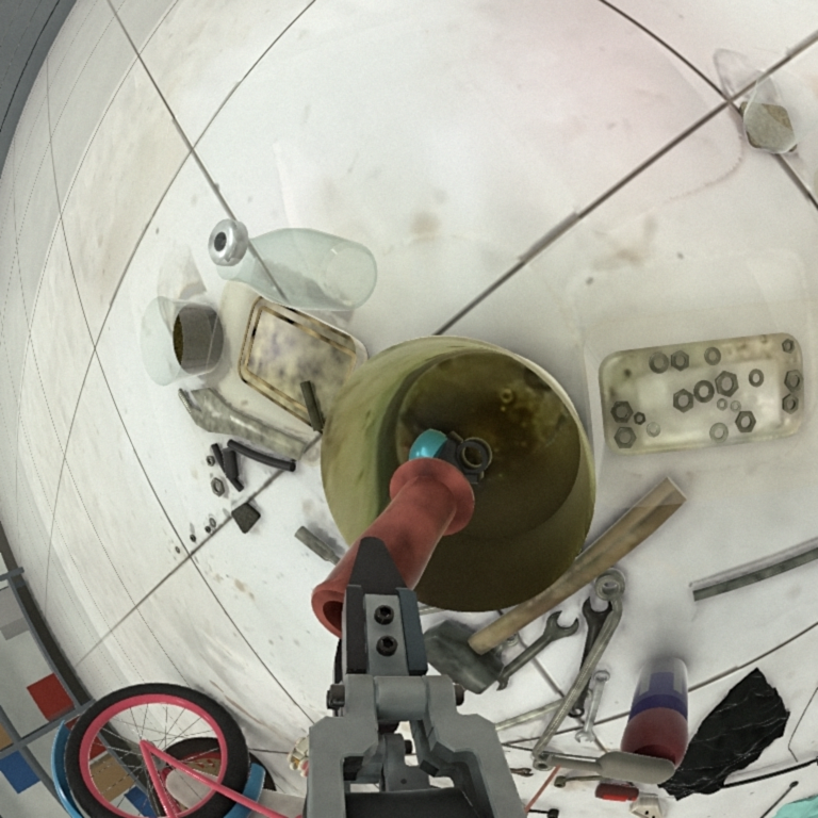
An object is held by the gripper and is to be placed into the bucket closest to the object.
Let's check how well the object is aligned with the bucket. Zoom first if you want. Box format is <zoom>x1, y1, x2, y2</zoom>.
<zoom>310, 280, 770, 740</zoom>
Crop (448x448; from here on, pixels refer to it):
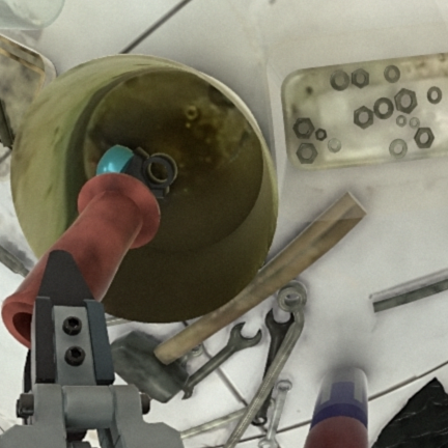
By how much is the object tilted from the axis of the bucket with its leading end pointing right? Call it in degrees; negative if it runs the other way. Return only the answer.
-3
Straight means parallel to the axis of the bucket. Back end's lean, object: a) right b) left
a
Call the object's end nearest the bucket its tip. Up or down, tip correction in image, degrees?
Down 8°
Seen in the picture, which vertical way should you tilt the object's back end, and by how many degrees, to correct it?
Up, 8°
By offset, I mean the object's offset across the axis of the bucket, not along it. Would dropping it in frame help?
Yes
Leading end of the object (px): [119, 210]
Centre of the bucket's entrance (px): [128, 203]
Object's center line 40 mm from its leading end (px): [87, 256]
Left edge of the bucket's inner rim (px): [11, 182]
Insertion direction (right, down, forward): [0.43, -0.17, 0.89]
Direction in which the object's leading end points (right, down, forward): [0.38, -0.32, 0.87]
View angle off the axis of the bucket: 30 deg
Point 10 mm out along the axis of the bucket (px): [122, 209]
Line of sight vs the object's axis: 36 deg
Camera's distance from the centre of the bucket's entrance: 22.8 cm
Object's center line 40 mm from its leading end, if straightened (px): [82, 243]
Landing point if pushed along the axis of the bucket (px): [135, 195]
